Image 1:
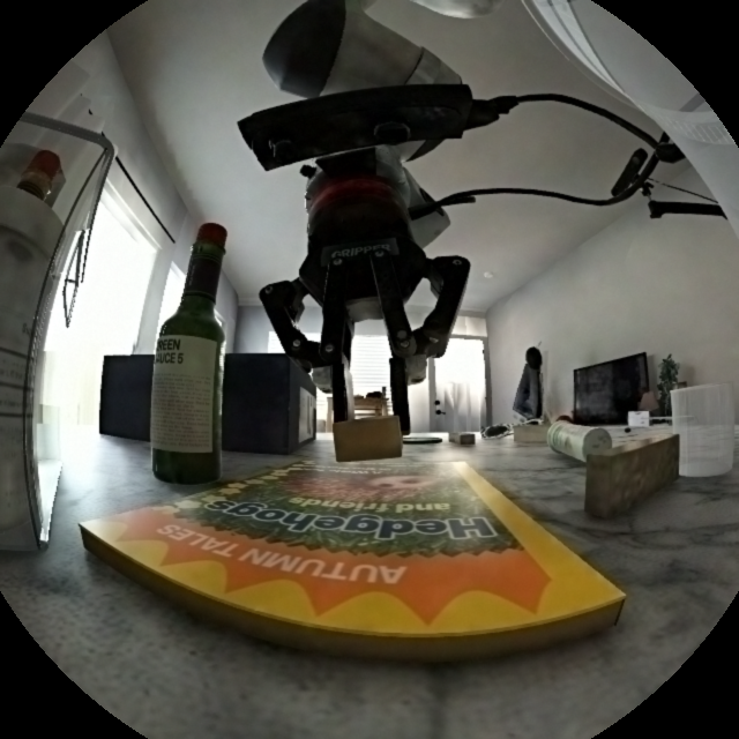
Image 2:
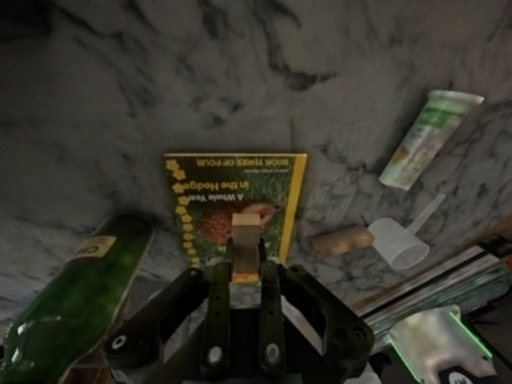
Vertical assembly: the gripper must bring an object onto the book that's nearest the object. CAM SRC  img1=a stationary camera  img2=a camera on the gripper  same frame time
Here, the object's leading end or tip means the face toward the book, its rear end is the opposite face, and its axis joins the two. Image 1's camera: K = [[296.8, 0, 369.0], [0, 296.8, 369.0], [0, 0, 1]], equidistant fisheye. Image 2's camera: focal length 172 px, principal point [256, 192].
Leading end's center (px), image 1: [377, 448]
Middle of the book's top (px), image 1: [361, 492]
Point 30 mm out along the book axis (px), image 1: [361, 429]
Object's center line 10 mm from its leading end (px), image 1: [375, 428]
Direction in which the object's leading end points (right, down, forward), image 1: [0.11, 0.98, -0.15]
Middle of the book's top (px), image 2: [239, 234]
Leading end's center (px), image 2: [246, 240]
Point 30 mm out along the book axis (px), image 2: [241, 255]
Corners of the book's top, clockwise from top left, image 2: [161, 155], [308, 156], [282, 277], [193, 287]
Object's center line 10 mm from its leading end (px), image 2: [246, 248]
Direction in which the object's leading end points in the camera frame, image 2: [-0.04, -0.54, 0.84]
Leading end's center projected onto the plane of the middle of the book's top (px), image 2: [245, 227]
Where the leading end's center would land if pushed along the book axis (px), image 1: [377, 487]
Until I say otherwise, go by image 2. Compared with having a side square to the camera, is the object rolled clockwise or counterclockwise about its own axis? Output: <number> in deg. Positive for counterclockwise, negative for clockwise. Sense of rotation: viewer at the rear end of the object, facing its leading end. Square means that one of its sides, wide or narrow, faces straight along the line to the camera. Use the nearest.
+1
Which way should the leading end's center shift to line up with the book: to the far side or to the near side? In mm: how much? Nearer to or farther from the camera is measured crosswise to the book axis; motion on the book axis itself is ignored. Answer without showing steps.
Far side, 11 mm
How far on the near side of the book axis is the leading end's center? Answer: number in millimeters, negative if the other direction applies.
+11
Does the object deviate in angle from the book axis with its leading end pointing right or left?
Right
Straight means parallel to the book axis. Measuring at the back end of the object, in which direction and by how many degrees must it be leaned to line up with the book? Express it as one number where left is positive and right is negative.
-6°
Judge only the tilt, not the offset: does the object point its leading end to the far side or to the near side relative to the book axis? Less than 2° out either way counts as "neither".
neither
